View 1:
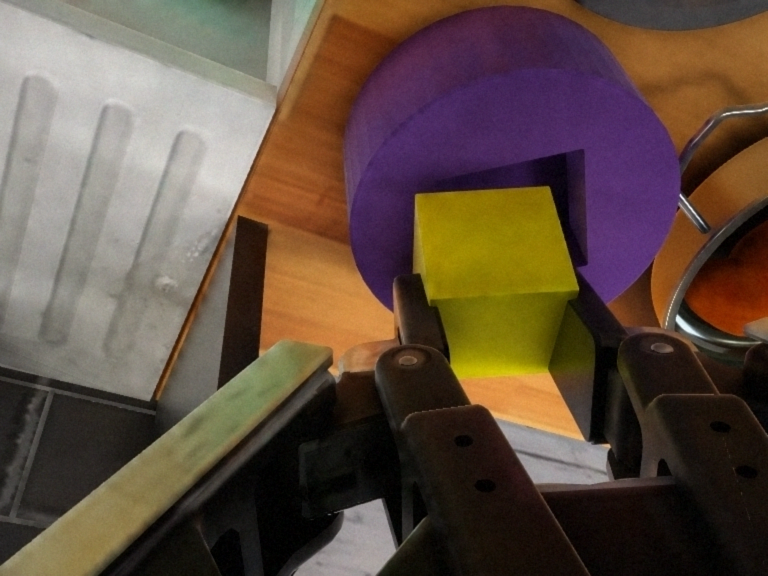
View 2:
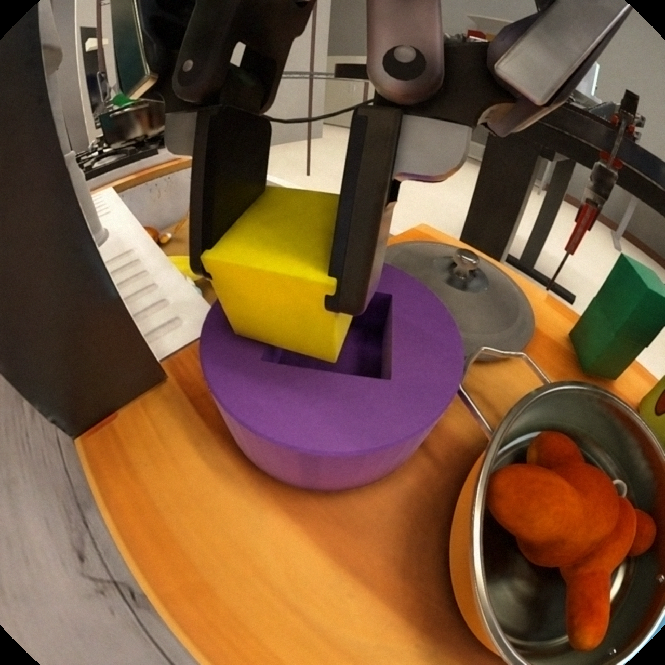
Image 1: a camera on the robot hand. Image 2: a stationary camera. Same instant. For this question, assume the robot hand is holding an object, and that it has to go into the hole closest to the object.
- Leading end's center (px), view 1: (476, 236)
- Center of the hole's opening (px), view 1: (515, 225)
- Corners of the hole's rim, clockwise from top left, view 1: (434, 180), (584, 148), (588, 265), (454, 292)
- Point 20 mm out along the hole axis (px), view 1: (535, 281)
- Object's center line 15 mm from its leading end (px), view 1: (486, 287)
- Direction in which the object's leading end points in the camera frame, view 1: [-0.07, -0.78, 0.62]
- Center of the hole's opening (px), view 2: (334, 323)
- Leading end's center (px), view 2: (302, 305)
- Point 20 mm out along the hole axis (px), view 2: (339, 264)
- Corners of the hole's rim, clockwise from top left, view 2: (291, 280), (392, 294), (391, 380), (260, 360)
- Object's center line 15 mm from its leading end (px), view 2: (297, 267)
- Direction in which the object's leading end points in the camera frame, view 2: [0.01, 0.55, 0.84]
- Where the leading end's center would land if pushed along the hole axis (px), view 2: (303, 314)
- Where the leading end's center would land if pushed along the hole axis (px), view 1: (474, 227)

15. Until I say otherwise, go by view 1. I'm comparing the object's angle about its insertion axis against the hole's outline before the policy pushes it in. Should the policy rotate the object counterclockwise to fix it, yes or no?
Yes.

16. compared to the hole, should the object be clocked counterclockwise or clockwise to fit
counterclockwise

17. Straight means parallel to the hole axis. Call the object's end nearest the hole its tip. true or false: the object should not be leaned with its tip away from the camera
false

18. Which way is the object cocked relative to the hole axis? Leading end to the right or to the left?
Right

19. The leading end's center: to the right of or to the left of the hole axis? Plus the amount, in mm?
Left, 9.1 mm

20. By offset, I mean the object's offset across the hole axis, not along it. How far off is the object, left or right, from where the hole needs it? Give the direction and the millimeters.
9.1 mm left

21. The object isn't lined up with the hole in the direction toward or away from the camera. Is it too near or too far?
Too near

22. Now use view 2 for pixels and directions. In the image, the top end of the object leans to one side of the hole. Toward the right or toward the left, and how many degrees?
Toward the left, 4.2°

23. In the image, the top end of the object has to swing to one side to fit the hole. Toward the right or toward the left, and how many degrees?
Toward the right, 4.2°
